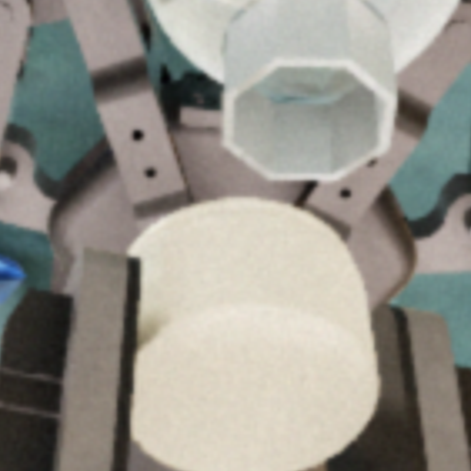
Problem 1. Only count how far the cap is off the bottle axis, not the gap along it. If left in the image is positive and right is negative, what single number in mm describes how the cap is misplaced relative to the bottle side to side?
+9.6 mm
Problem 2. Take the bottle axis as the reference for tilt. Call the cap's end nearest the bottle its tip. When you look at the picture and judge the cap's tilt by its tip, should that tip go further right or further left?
The tip should go further right.
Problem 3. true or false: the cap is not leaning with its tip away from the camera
false
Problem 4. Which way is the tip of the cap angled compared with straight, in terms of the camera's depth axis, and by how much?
Away from the camera, 9°
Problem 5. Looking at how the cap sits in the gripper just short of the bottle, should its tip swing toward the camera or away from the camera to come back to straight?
Its tip should swing 9° toward the camera.
